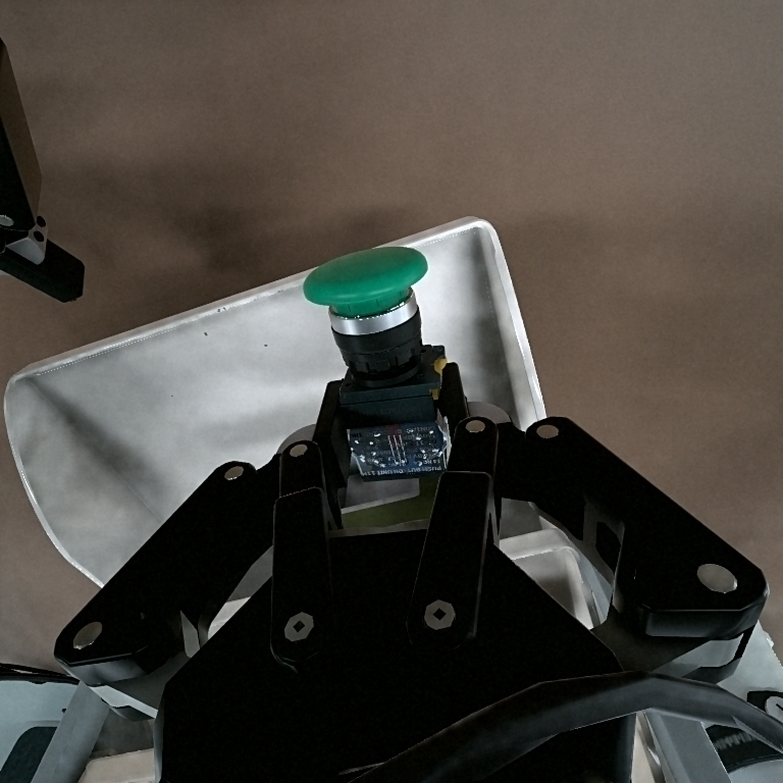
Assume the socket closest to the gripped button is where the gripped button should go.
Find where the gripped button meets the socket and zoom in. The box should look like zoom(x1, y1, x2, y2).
zoom(190, 220, 600, 630)
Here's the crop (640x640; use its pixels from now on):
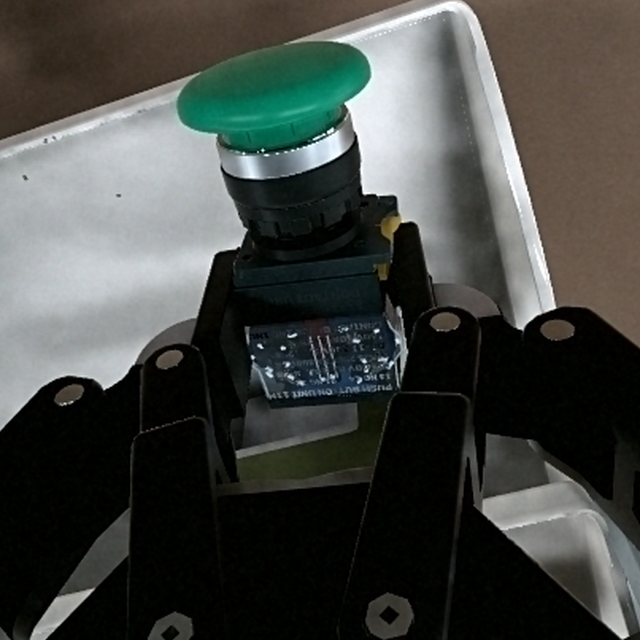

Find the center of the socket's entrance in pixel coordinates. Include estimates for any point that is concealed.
(284, 396)

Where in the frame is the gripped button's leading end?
(339, 365)

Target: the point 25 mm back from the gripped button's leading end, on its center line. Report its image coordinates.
(320, 285)

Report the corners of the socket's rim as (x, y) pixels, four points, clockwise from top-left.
(232, 372), (342, 343), (346, 424), (220, 454)

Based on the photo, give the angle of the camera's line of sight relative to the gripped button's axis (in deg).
51°

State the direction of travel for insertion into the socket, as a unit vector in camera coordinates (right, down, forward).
[0.33, 0.77, 0.54]

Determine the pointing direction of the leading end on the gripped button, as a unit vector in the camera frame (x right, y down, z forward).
[0.20, 0.83, 0.51]

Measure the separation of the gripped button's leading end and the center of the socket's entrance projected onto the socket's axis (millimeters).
12 mm

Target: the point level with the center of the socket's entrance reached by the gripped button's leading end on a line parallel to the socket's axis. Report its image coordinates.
(353, 395)

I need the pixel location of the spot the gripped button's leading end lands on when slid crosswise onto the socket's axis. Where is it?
(269, 367)

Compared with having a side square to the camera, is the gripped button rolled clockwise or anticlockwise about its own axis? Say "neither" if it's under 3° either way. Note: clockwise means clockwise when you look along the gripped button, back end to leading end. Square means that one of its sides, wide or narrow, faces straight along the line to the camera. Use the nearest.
Clockwise

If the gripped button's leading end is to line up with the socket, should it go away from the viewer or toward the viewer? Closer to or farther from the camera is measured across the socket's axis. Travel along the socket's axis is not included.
Away

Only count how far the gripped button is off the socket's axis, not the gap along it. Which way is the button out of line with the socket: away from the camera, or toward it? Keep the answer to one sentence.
It is out of line toward the camera.

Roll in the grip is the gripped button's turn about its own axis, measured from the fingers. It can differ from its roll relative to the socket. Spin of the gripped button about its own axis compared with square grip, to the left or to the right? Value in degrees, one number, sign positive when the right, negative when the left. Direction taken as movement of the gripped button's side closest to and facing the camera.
-5

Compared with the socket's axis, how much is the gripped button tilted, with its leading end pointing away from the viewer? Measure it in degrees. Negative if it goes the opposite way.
-1

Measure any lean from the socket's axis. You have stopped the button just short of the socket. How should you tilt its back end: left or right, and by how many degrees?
Left, 8°

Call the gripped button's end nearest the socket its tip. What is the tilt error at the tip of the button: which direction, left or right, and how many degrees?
Left, 8°

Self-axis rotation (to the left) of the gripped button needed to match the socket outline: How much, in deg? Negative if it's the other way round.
-5

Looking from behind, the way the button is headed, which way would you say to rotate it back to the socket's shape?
Counterclockwise.

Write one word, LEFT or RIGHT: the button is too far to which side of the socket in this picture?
RIGHT

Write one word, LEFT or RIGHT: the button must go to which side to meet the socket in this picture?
LEFT

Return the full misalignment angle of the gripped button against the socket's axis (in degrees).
8°
